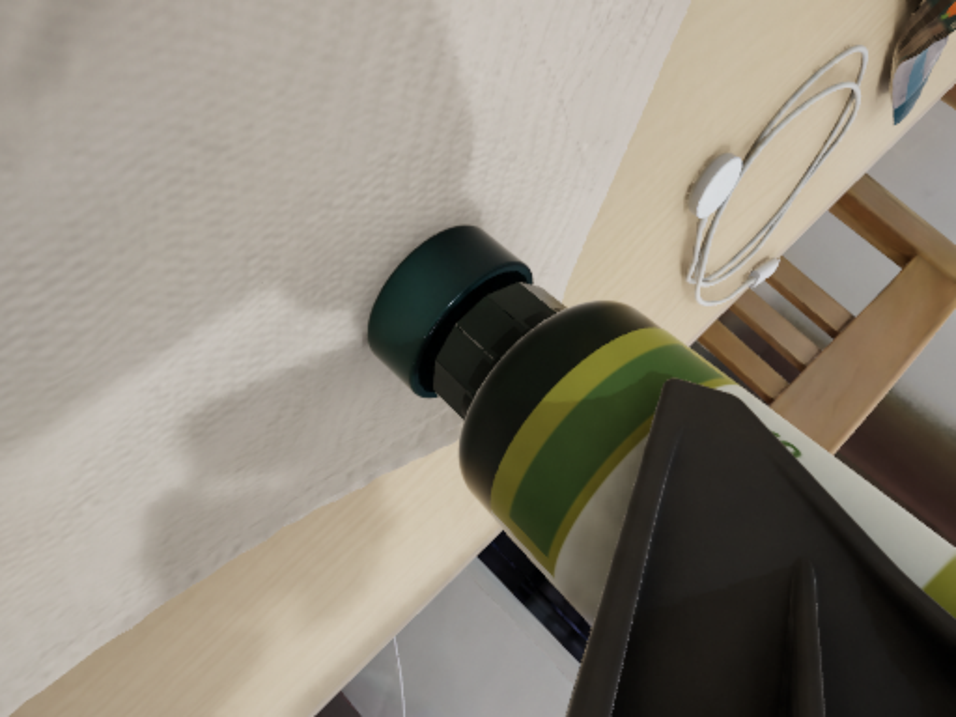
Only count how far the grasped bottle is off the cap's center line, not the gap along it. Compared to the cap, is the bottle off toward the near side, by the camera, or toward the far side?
Toward the near side, 4.7 mm.
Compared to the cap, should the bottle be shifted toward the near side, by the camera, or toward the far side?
Toward the far side, 4.7 mm.
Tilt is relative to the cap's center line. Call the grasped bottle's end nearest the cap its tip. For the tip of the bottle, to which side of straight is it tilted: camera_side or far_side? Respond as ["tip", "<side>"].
["tip", "far_side"]
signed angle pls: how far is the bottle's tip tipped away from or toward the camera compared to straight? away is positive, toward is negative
+10°
